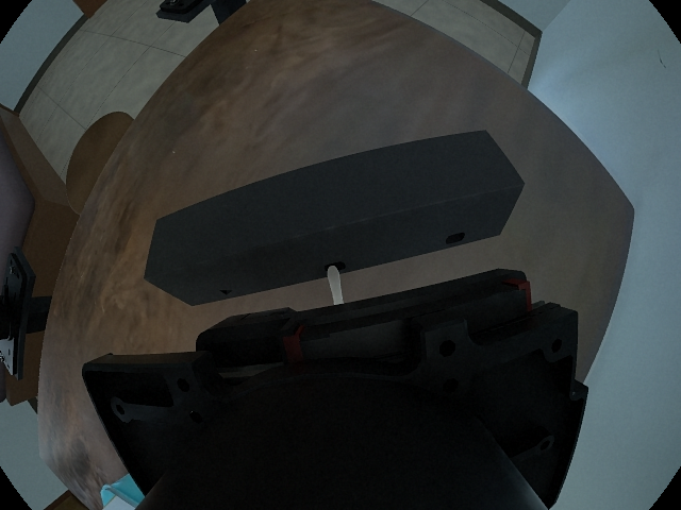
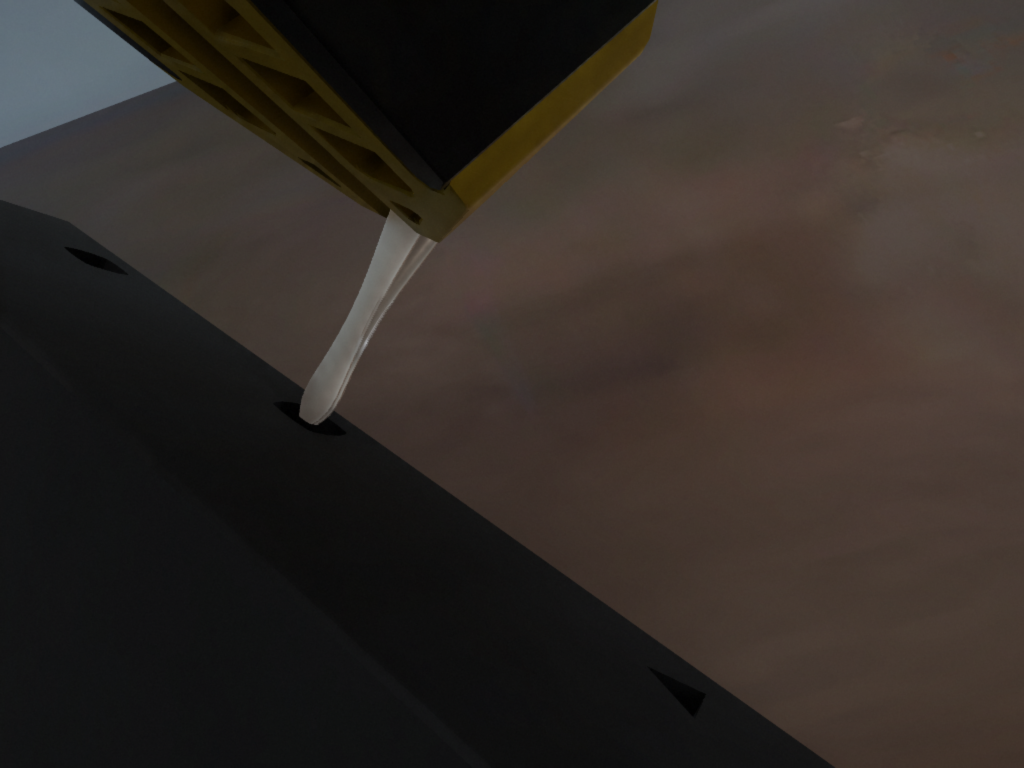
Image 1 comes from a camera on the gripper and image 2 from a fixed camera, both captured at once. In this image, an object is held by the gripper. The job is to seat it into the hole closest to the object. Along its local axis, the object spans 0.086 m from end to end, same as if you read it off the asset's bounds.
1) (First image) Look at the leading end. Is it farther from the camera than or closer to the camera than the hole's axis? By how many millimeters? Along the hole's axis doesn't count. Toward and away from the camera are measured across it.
Closer, 1.6 mm
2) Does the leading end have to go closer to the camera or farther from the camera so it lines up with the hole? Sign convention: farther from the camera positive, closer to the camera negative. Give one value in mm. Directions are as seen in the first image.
1.6
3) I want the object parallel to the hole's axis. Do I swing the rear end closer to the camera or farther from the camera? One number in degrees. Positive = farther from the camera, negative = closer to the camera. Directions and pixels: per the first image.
-5
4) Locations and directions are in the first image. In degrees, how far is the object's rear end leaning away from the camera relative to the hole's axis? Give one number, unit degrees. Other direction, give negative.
5
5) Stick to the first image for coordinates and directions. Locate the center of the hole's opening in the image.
[334, 267]
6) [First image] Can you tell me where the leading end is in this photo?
[331, 266]
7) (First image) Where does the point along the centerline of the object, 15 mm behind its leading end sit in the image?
[336, 292]
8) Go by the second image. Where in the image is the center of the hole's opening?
[310, 418]
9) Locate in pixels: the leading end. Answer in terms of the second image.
[308, 420]
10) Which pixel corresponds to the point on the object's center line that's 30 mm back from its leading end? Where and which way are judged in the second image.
[398, 257]
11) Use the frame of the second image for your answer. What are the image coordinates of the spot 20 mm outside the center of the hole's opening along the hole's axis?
[362, 309]
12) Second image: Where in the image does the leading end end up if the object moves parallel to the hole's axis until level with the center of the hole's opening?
[307, 421]
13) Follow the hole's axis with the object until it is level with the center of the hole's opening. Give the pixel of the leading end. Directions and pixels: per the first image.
[331, 266]
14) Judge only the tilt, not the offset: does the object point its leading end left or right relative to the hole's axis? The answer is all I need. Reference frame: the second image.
Left
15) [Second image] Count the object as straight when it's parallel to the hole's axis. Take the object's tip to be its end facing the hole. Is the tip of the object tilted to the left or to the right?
The tip is tilted to the left.
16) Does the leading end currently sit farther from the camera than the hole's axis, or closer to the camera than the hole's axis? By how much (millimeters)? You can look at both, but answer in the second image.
Closer, 2.3 mm
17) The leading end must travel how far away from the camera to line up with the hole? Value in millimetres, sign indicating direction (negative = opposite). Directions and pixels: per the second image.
2.3
